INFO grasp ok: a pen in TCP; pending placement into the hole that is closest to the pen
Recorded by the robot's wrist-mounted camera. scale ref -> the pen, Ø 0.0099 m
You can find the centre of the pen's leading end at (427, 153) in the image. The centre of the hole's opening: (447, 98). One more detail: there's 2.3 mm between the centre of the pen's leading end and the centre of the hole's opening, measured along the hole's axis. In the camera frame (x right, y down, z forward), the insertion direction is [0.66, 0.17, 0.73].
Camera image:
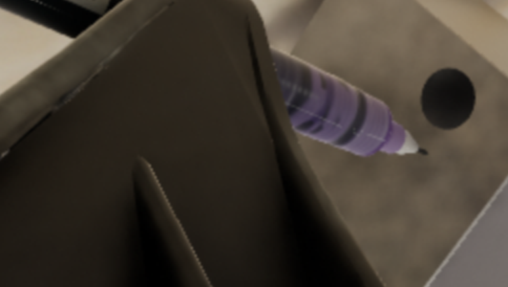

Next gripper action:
Tilt the pen's back end 11.1 degrees down in the image and 8.1 degrees closer to the camera, pivoting on its leading end. Move the pen 9.7 mm up in the image and 1.0 mm closer to the camera. Then slide it straight in.

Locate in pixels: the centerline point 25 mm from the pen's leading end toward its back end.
(327, 109)

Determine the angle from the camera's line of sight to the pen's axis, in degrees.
40.4

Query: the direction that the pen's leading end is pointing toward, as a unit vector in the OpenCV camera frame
[0.72, 0.36, 0.60]

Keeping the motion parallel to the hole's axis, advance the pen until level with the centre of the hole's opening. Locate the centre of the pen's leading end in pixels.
(434, 154)

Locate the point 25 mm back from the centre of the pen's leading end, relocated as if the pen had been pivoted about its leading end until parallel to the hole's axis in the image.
(337, 143)

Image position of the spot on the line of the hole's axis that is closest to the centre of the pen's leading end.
(440, 97)
